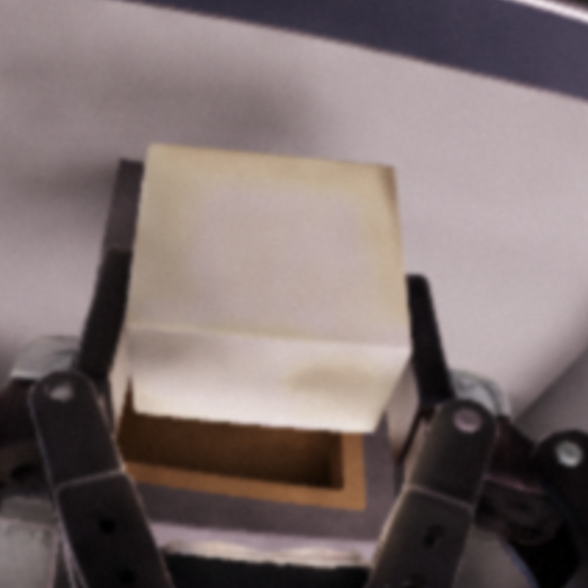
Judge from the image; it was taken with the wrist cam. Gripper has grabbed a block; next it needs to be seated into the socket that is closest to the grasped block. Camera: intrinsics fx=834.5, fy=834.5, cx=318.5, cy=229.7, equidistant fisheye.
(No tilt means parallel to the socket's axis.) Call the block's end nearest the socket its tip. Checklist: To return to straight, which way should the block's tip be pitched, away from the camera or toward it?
The tip should be pitched 4.6° toward the camera.
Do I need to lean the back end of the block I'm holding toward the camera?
No.
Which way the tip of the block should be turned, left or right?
It should be turned to the left.
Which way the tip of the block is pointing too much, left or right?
It points too much to the right.
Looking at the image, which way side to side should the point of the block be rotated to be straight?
Left
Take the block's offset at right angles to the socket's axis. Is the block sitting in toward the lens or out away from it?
out
